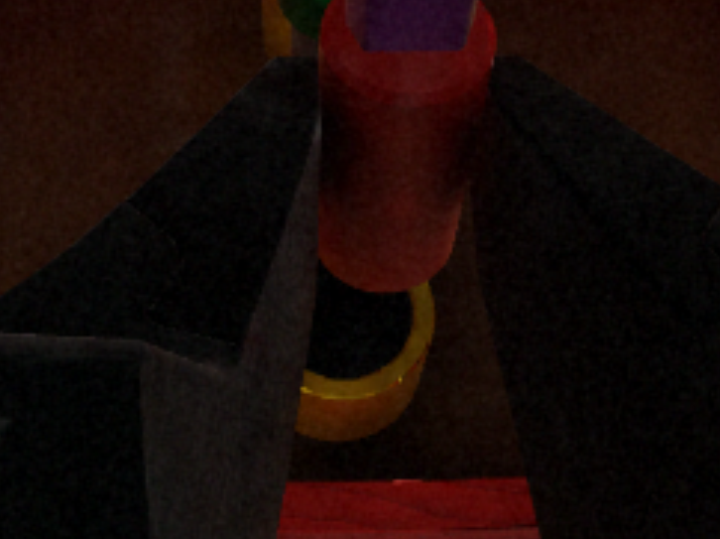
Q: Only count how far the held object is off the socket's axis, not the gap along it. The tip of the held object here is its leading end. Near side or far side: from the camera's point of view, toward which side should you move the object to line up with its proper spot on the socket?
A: Near side
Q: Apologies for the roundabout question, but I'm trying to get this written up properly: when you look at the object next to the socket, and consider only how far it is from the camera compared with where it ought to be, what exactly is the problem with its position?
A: It's too far from the camera
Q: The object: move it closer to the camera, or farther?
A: Closer
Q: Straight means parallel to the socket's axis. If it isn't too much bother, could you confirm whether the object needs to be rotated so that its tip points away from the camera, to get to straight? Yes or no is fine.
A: Yes
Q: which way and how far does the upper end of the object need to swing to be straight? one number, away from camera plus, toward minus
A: -5.9°
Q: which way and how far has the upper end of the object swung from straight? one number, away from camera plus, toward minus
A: +5.9°
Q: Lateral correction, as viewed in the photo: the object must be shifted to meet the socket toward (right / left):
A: Left
